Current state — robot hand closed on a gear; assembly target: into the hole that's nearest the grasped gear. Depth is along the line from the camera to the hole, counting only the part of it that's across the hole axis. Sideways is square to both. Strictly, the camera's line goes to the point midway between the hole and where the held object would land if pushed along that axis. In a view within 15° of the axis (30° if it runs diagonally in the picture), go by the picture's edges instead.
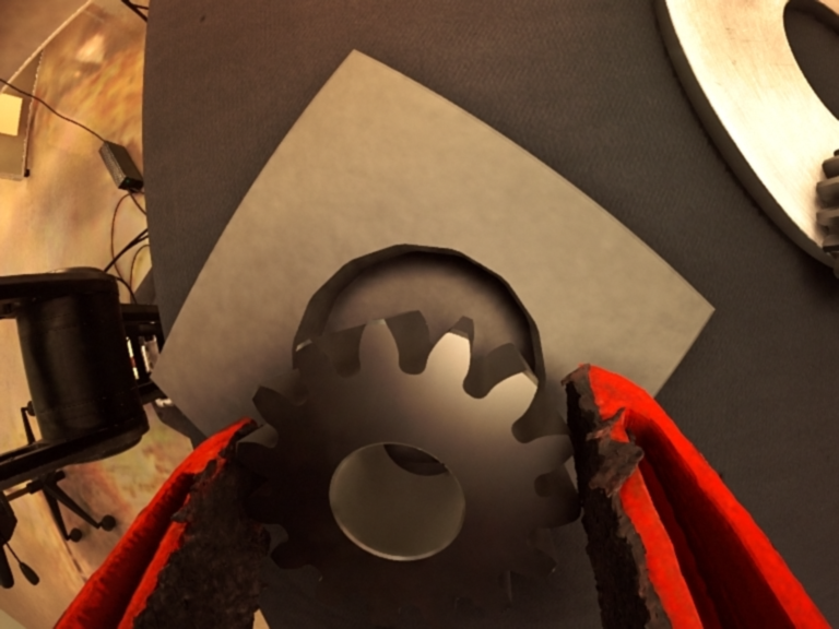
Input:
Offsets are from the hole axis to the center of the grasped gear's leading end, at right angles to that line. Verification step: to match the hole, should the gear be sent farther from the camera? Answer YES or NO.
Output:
NO

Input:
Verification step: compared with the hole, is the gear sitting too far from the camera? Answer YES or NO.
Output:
YES

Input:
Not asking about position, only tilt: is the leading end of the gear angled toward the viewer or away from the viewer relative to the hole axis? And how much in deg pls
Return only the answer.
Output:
1° away

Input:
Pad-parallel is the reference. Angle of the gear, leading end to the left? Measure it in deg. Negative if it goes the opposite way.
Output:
0

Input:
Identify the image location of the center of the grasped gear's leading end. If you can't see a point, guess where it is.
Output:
(425, 434)

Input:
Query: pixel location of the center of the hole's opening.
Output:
(412, 377)

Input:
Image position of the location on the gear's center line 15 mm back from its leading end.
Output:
(410, 470)

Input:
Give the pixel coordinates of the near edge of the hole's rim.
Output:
(474, 257)

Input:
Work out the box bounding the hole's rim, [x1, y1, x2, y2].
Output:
[291, 244, 545, 494]

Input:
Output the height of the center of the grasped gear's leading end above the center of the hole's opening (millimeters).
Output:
4.6

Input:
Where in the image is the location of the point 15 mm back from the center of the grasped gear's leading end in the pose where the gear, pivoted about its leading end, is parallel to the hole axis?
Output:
(410, 472)
